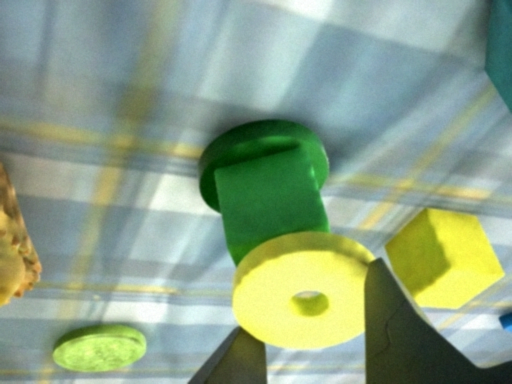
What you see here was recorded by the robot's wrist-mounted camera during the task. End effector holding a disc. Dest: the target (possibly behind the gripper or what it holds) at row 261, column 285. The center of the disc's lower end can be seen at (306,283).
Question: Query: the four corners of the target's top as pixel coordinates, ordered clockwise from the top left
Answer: (225,249), (329,222), (337,271), (247,294)
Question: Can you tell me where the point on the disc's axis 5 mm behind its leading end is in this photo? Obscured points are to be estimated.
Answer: (307,297)
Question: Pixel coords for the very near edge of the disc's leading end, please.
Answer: (296,231)
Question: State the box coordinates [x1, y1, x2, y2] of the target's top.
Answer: [225, 222, 337, 294]
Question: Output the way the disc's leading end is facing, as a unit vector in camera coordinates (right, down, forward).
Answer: [-0.02, -0.64, 0.77]
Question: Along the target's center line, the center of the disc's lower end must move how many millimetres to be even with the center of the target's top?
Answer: 8 mm
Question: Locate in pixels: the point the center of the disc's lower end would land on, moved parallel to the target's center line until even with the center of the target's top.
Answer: (300,260)
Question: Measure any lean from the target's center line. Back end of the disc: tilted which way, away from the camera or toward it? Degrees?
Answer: Toward the camera, 14°
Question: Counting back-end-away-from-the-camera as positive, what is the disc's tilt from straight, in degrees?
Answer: -14 degrees
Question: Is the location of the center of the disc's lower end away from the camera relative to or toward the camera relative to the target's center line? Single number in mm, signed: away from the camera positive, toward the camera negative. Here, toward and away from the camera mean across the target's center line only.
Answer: 2
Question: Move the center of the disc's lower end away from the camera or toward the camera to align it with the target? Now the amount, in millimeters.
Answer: Toward, 2 mm
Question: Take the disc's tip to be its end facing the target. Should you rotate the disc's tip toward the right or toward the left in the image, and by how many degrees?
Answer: Toward the left, 6°
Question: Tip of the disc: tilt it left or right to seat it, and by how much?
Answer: Left by 6°
